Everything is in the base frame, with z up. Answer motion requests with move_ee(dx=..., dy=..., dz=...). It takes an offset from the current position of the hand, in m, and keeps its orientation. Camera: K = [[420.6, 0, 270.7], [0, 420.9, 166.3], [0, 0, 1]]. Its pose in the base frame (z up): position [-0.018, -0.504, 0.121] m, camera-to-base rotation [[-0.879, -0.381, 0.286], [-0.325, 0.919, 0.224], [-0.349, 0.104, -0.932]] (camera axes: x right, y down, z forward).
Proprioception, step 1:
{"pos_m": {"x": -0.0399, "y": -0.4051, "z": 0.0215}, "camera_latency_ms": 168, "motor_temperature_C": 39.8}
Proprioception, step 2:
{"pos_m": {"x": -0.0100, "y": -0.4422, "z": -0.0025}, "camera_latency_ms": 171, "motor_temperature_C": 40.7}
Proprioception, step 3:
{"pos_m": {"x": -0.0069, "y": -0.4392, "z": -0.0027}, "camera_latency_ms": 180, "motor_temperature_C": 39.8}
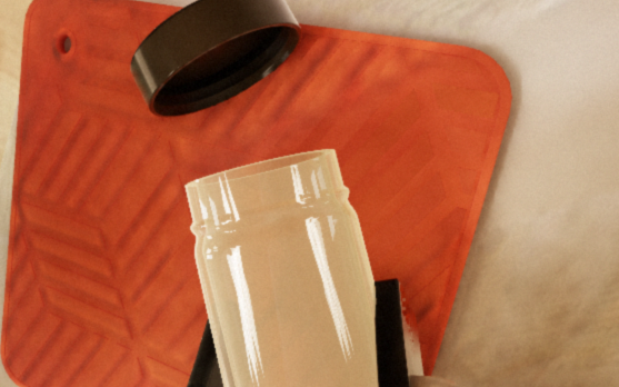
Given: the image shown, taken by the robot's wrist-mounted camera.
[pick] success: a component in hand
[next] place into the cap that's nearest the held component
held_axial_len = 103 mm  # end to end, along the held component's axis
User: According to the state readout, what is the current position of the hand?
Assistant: {"x": -0.0069, "y": -0.4392, "z": -0.0027}
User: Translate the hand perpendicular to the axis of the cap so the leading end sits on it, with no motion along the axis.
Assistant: move_ee(dx=-0.0034, dy=-0.0040, dz=0.0010)
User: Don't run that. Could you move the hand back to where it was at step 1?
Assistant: move_ee(dx=-0.0330, dy=0.0341, dz=0.0242)
